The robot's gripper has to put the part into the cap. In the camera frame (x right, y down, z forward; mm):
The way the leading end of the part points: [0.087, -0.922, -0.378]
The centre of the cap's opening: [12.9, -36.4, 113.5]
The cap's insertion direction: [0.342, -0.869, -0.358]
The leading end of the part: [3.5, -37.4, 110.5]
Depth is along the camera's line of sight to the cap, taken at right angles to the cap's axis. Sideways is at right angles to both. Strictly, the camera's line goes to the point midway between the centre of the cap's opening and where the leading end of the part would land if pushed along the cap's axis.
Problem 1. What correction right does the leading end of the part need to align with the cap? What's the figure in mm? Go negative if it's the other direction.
9.3
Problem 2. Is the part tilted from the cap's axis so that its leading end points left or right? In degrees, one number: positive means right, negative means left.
-15
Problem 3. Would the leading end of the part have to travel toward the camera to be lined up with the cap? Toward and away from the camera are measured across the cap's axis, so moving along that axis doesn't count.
No
